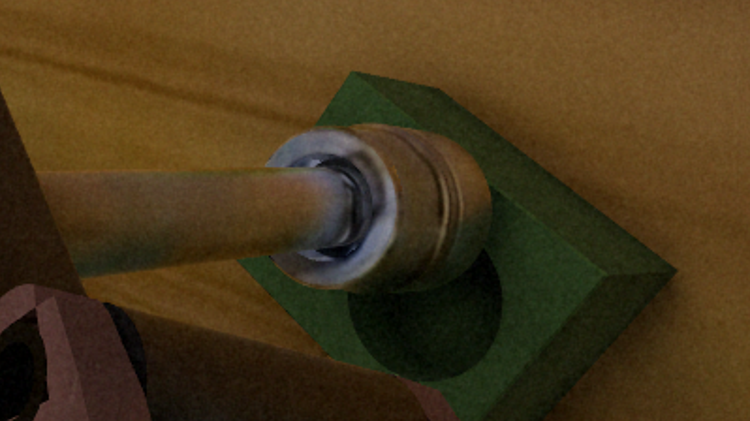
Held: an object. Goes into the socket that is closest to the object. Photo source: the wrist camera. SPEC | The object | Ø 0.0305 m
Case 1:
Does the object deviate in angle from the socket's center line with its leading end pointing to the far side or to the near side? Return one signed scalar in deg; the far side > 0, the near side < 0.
3.4
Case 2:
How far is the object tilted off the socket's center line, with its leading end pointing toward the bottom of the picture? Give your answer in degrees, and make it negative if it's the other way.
-0.4
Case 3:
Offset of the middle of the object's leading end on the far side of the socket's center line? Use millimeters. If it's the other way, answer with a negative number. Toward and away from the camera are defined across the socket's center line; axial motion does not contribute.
-1.2
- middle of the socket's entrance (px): [421, 298]
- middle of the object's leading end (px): [413, 210]
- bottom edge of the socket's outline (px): [424, 381]
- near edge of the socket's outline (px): [502, 299]
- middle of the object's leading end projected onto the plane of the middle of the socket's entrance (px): [423, 210]
